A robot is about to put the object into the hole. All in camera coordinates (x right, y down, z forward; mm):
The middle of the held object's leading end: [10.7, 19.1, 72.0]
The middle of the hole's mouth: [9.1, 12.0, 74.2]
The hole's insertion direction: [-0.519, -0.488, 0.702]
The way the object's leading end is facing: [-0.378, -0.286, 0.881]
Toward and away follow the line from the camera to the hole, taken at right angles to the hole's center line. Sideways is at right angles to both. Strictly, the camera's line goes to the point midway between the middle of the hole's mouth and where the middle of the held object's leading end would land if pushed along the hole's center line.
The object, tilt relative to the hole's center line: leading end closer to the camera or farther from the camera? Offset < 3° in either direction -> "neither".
farther
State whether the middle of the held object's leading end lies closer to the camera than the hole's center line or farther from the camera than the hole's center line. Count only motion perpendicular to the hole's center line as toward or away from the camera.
farther
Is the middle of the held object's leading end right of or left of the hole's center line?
left
